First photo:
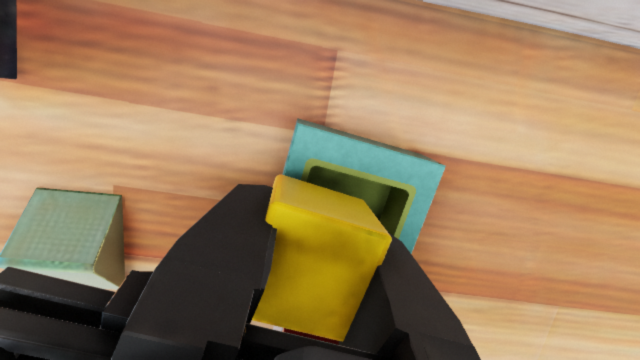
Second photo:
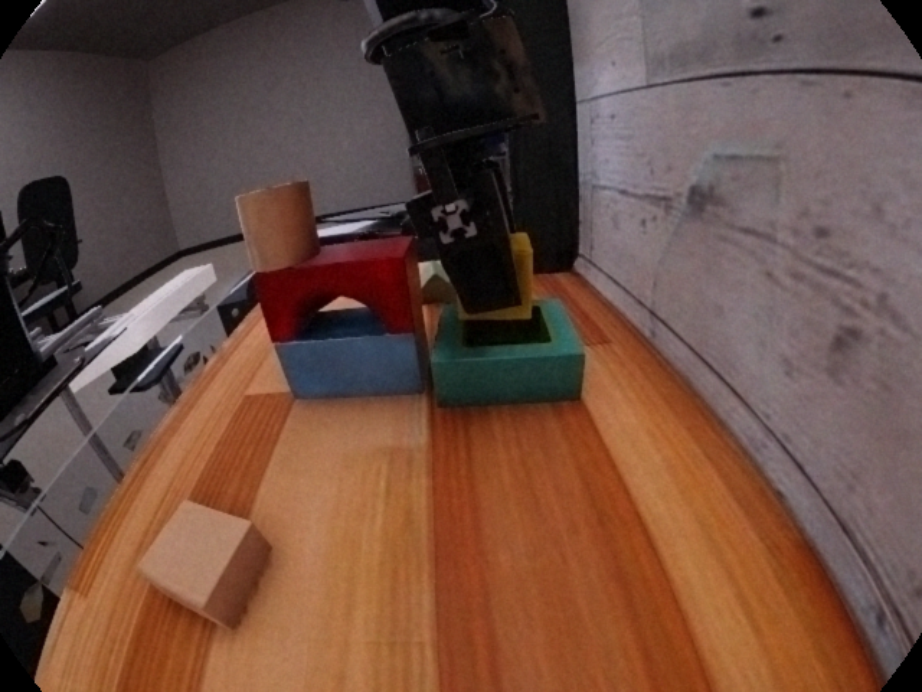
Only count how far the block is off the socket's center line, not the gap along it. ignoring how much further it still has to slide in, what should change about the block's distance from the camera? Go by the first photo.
make it farther

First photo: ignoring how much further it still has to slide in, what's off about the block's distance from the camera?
it's too close

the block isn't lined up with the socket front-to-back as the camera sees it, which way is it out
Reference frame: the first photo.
forward, toward the camera

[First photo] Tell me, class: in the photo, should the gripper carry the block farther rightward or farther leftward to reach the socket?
It should carry it farther rightward.

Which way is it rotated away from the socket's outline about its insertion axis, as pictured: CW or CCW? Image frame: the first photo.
CW

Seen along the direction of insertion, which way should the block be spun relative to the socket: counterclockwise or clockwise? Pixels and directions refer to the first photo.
It should be spun counterclockwise.
